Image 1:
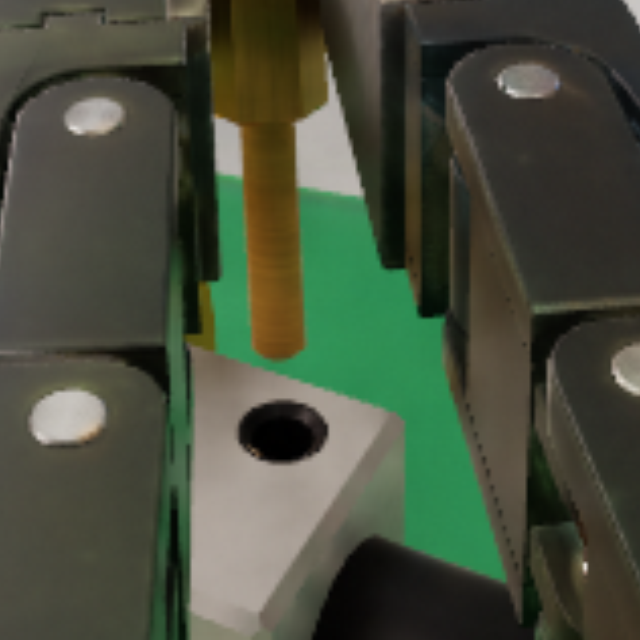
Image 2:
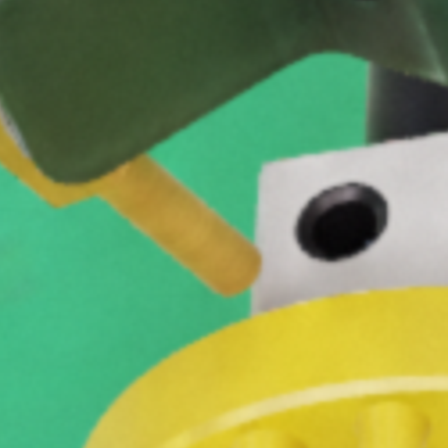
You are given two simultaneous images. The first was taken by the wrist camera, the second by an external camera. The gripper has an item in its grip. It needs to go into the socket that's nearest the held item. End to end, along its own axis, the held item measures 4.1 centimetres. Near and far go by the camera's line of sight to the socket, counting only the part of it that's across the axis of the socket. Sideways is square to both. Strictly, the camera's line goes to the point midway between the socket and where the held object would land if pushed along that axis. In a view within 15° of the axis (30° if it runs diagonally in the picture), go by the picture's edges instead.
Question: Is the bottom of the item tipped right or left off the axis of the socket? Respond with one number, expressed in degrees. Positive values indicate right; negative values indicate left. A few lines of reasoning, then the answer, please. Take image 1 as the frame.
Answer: Bottom at [279, 353]
30 mm back along its center line: [262, 32]
If it were straight, that would be at [272, 66]
The difference has a component of 9.1 px left
At about 11.39 px/mm, that's 9.1 / 11.39 = 0.8 mm
Its top leans asin(0.8 / 30) = 2° that way, so its bottom points right
Answer: +2

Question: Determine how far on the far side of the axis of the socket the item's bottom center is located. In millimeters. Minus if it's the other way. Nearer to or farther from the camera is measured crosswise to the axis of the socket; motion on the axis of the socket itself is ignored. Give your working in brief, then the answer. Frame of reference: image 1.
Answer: Image 1: bottom at [279, 353], socket at [282, 431]
Image 2: bottom at [240, 272], socket at [341, 222]
Let g be the gap along the axis, d the offset away from image 1's camera, and s the offset to the right in image 1
s ≈ -0.1 mm
In image 1 it looks 6.8 mm out along the axis: 0.76 g + 0.65 d = 6.8
In image 2 it looks -9.2 mm across the axis (right is positive): -1.0 d - 0.09 s = -9.2
Solving: g = 1.1 mm, d = 9.2 mm
Answer: +9.2

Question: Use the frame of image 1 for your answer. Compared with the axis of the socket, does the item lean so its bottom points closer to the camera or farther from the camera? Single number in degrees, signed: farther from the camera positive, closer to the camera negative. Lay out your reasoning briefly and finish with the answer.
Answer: Bottom at [279, 353]
30 mm back along its center line: [262, 32]
If it were straight, that would be at [272, 66]
The difference has a component of 44.6 px farther from the camera
At about 5.74 px/mm, that's 44.6 / 5.74 = 7.8 mm
Its top leans asin(7.8 / 30) = 15° that way, so its bottom points closer to the camera
Answer: -15
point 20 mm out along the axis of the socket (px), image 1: [277, 238]
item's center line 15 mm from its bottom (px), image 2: [142, 191]
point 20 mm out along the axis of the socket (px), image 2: [265, 68]
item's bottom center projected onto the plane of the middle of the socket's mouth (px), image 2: [244, 280]
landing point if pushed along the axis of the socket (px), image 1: [279, 362]
